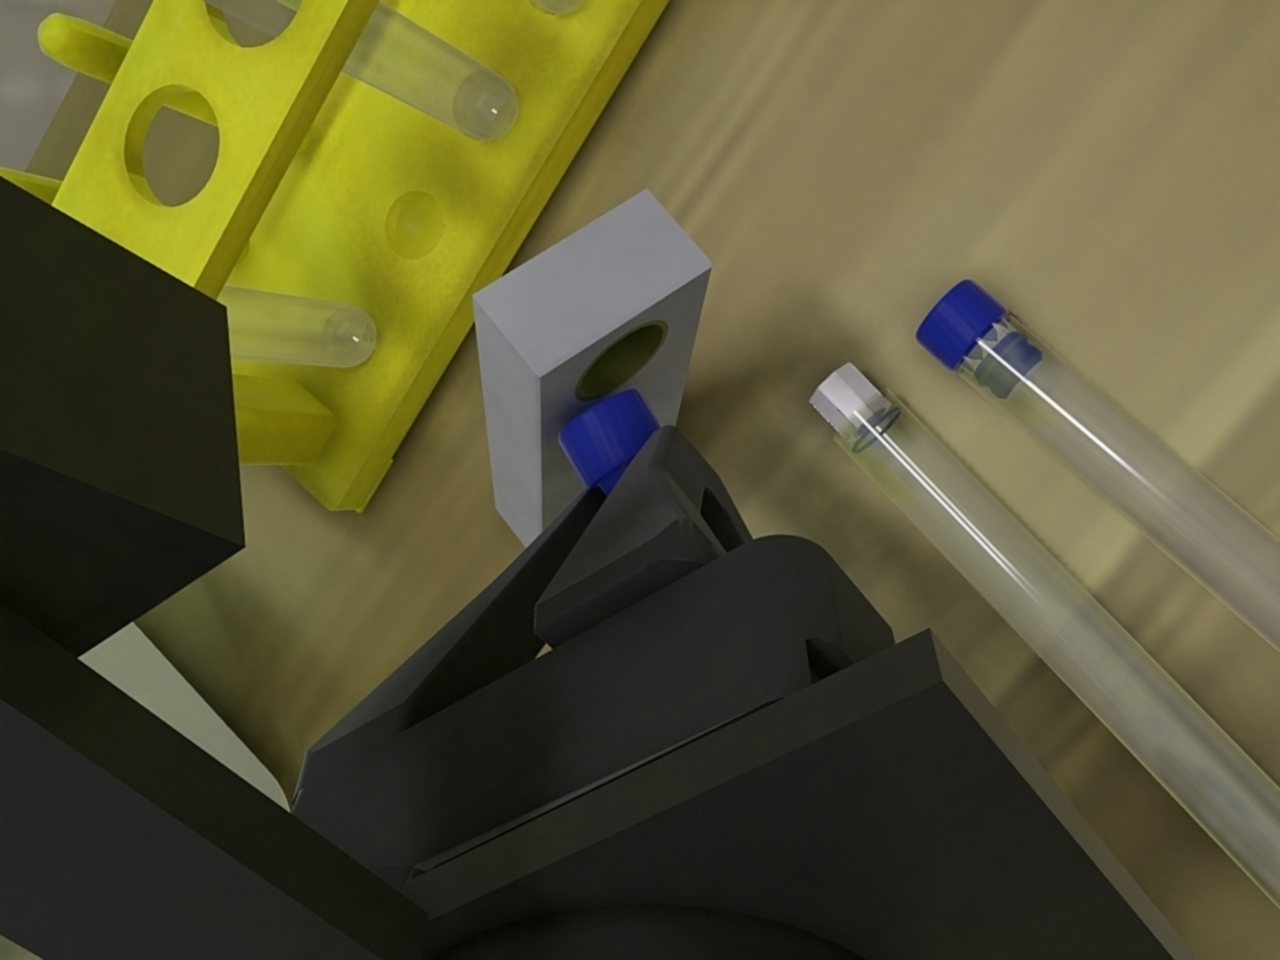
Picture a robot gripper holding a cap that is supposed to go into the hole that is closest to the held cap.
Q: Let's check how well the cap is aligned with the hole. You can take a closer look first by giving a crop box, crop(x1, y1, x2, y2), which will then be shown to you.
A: crop(440, 300, 690, 550)
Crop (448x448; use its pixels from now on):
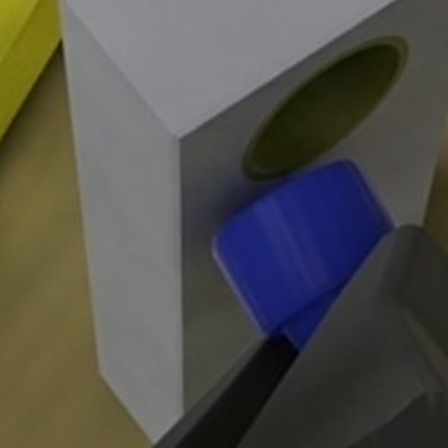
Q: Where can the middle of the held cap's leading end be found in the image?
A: (283, 202)
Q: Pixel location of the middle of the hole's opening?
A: (326, 109)
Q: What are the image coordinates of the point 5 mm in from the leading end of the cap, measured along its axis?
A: (310, 248)
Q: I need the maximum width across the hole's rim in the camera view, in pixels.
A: 188 px
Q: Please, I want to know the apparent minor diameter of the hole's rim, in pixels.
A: 63 px
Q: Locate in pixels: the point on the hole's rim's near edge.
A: (306, 83)
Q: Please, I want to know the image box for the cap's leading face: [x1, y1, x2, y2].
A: [207, 155, 358, 247]
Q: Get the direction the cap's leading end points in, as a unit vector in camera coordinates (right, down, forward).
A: [-0.50, -0.86, 0.11]
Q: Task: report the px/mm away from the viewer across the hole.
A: 3.7
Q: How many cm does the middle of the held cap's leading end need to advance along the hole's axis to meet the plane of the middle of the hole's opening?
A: 0.28 cm
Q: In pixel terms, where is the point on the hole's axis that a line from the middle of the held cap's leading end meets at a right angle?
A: (344, 132)
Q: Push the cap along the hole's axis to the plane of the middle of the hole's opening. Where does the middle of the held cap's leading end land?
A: (265, 179)
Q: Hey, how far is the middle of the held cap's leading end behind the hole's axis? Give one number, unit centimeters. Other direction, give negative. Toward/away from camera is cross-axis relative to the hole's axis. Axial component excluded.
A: +0.43
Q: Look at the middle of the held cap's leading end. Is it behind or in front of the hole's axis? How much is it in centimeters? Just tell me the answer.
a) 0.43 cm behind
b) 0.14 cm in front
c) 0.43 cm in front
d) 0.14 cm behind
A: a
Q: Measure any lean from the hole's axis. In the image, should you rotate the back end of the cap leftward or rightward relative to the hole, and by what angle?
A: Rightward, 9°
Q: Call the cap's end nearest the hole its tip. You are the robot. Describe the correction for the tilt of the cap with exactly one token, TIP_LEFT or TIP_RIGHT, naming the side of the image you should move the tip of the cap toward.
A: TIP_LEFT
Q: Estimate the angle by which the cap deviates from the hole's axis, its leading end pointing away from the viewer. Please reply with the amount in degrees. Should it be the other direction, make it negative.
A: -8
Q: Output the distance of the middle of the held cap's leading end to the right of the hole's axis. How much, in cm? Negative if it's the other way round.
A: -0.83
